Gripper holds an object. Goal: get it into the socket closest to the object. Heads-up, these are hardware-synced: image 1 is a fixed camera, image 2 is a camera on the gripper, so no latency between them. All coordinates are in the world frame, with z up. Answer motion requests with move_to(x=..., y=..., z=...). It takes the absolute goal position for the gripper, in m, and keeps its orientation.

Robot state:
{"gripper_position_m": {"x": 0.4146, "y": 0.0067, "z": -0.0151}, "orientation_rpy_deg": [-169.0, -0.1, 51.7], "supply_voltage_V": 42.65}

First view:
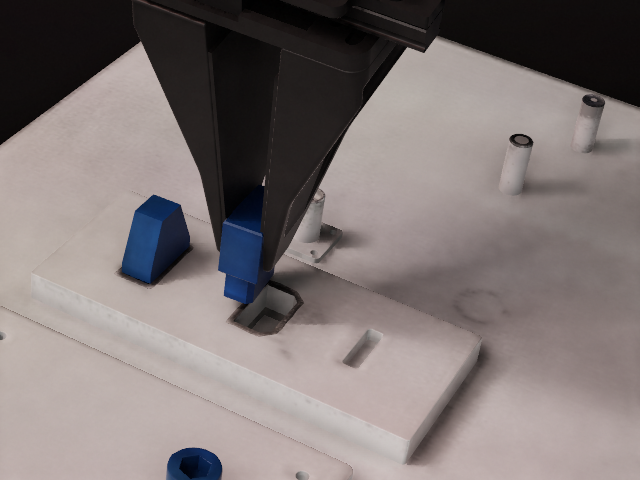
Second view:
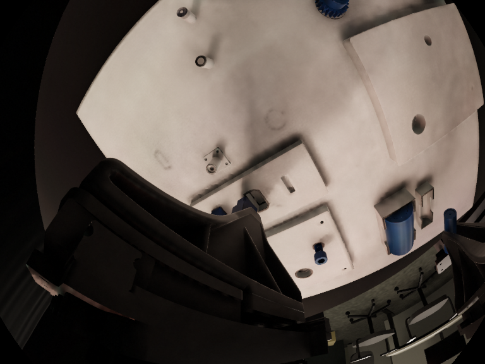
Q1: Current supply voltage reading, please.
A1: 42.65 V
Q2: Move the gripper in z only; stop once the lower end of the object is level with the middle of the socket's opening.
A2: move_to(x=0.4146, y=0.0067, z=-0.0191)
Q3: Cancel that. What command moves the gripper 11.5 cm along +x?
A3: move_to(x=0.5296, y=0.0067, z=-0.0151)
